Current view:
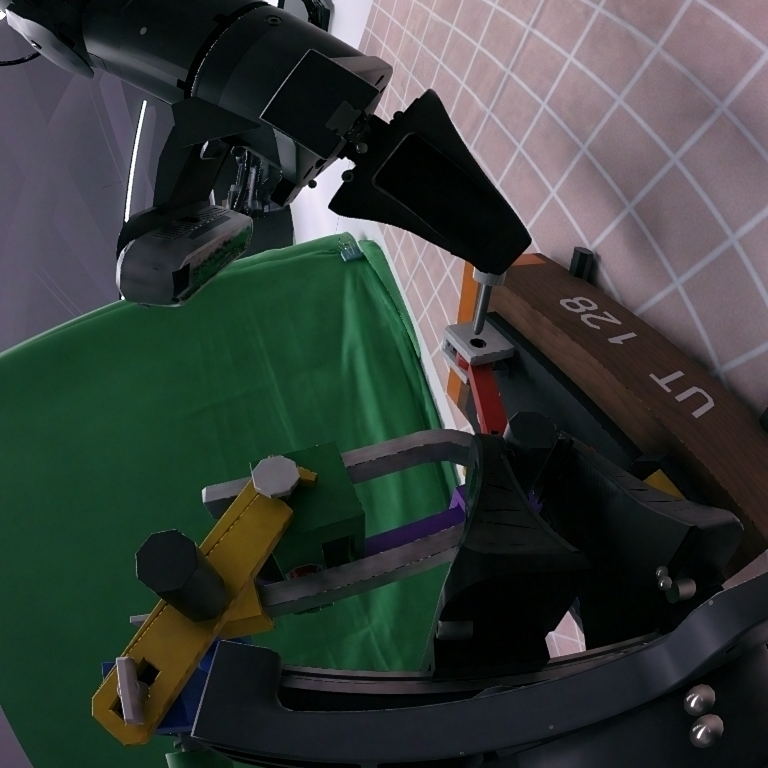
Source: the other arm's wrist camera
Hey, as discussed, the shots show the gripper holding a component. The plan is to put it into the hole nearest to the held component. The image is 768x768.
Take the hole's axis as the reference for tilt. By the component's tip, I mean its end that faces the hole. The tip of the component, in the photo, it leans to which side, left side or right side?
left
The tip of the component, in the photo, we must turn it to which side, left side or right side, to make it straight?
right
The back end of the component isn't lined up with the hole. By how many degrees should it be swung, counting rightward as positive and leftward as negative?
-2°
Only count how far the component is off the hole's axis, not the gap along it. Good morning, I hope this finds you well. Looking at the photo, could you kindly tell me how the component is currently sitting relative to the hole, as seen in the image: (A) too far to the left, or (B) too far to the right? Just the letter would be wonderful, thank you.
A
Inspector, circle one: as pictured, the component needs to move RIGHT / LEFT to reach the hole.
Right
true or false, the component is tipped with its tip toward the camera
true
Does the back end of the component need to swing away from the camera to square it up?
No
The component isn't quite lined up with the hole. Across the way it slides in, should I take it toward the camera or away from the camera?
away
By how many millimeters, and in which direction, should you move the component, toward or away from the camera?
1.7 mm away from the camera
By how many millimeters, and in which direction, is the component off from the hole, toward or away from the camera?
1.7 mm toward the camera
